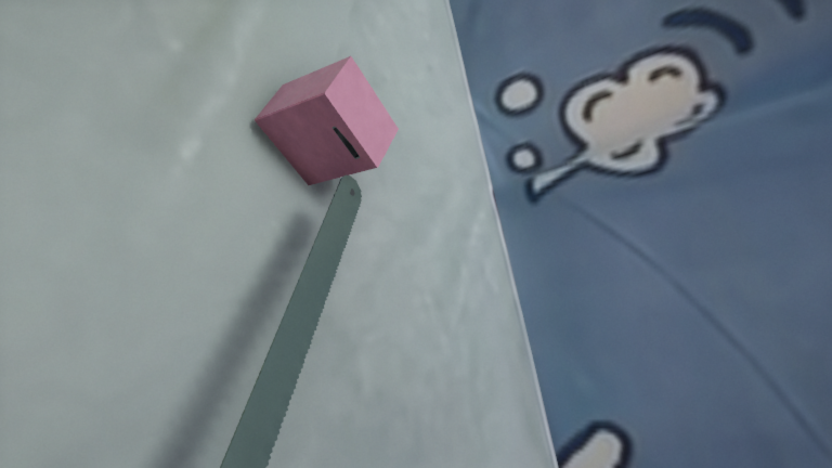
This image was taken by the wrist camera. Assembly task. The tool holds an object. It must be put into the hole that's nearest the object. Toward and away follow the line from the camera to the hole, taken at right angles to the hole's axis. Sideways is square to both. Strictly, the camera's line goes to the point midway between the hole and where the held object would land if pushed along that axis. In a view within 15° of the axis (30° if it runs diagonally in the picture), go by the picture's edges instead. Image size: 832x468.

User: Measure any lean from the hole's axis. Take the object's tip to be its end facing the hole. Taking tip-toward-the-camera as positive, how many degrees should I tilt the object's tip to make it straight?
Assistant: 7 degrees
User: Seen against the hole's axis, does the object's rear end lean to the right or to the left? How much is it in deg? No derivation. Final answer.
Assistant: 5 degrees right
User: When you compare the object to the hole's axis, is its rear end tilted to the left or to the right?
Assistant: Right
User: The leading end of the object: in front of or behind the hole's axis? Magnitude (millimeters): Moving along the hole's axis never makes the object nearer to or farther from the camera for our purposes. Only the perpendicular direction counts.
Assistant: 6.2 mm behind
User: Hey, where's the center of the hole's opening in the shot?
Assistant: (346, 142)
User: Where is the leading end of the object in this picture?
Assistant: (355, 180)
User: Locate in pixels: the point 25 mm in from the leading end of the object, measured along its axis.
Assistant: (335, 231)
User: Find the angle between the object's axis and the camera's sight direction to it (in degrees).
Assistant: 43
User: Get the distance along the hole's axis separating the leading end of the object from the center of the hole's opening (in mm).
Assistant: 7.5
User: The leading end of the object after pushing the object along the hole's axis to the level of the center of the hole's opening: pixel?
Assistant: (363, 166)
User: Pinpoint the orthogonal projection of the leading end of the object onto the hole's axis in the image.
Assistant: (338, 156)
